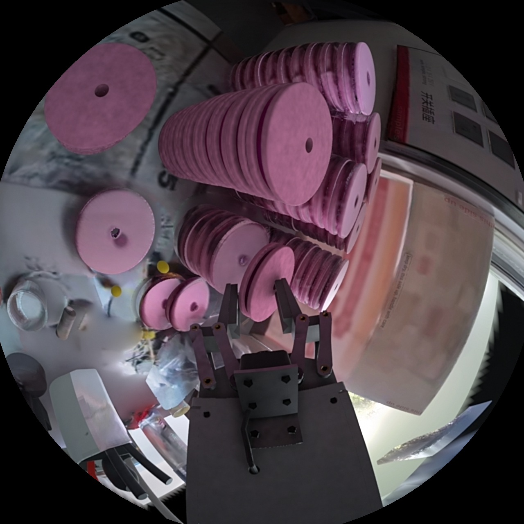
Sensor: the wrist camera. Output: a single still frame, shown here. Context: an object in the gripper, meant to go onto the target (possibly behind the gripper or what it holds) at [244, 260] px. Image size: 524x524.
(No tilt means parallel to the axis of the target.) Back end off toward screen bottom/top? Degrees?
Toward screen top, 6°
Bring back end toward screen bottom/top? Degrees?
Toward screen bottom, 6°
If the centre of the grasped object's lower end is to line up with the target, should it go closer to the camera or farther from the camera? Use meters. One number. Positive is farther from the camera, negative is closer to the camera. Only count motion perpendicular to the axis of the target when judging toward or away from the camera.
-0.0166
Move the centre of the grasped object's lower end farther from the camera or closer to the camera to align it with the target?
closer
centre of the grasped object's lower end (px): (263, 280)
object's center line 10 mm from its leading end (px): (271, 283)
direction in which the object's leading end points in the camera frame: [-0.82, -0.33, 0.47]
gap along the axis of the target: 0.0248 m
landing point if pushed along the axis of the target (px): (247, 270)
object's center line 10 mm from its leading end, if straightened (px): (270, 284)
